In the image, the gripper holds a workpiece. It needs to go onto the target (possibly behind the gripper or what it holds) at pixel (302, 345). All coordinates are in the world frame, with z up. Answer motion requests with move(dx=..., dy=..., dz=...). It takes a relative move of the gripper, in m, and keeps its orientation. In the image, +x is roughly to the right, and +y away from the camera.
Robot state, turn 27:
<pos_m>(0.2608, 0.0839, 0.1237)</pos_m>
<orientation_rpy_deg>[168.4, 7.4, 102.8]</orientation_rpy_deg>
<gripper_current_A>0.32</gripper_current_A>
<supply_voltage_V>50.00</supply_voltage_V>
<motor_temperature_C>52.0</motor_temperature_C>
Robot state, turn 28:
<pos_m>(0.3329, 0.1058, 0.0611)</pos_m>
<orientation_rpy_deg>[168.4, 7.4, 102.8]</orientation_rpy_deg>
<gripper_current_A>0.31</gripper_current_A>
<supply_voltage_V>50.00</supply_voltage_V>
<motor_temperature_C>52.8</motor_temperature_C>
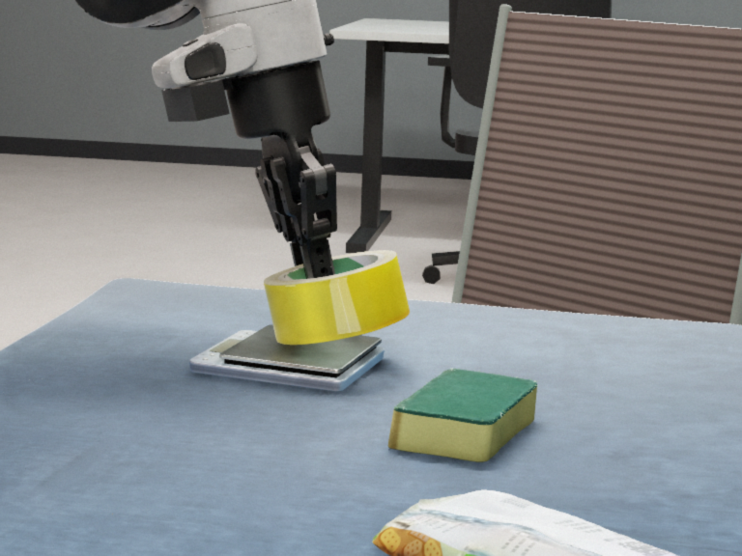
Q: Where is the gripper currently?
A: (0.3329, 0.1058, 0.0611)
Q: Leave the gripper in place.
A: move(dx=0.0000, dy=0.0000, dz=0.0000)
